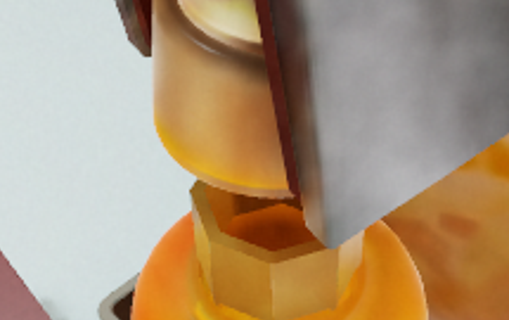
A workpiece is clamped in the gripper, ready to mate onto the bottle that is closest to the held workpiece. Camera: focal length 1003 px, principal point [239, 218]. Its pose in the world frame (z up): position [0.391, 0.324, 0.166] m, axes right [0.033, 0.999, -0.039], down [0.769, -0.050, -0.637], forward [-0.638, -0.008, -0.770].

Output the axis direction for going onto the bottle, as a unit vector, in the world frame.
[0.00, 0.00, -1.00]
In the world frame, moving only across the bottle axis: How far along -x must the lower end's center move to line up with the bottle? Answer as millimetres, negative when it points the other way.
-3.9
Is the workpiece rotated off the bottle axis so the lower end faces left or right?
Left
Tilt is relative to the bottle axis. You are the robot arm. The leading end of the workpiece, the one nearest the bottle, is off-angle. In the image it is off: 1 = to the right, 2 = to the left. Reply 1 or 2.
2
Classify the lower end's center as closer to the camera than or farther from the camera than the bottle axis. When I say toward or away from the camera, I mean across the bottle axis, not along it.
Farther
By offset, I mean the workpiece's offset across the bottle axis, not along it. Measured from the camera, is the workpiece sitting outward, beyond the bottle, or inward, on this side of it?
Outward
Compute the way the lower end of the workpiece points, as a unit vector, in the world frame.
[0.03, -0.07, -1.00]
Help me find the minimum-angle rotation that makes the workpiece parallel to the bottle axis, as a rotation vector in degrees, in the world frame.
[4, 2, 0]
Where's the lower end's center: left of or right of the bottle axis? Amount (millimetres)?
Left, 0.7 mm
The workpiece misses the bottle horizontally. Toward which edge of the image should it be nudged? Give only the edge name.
right
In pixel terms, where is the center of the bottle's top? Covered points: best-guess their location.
[277, 193]
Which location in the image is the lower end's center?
[269, 114]
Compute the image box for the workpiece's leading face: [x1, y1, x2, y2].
[153, 41, 385, 199]
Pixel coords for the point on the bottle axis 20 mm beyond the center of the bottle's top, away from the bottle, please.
[275, 40]
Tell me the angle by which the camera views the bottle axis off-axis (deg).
41 deg
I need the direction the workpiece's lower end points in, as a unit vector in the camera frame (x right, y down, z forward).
[-0.03, 0.66, 0.75]
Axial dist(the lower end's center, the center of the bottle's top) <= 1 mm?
No
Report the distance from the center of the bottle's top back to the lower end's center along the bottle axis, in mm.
7.3 mm
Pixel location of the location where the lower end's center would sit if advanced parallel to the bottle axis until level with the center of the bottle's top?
[270, 164]
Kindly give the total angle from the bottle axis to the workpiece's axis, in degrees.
5 deg
